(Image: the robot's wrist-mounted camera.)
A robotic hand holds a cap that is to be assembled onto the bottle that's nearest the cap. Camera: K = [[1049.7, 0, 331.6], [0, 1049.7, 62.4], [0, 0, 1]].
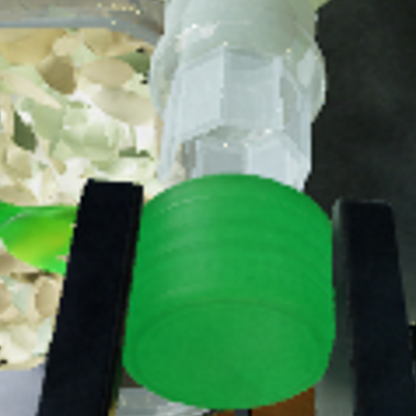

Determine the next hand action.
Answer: Move the cap 0.16 cm nearer to the camera. Then push it straight on.

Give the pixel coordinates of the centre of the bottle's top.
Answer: (234, 172)

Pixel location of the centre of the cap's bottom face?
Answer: (231, 232)

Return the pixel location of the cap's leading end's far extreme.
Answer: (229, 292)

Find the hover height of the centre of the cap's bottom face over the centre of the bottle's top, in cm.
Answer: 0.87 cm

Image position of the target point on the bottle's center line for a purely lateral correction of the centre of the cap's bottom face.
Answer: (232, 223)

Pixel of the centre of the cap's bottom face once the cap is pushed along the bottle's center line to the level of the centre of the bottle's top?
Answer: (233, 181)
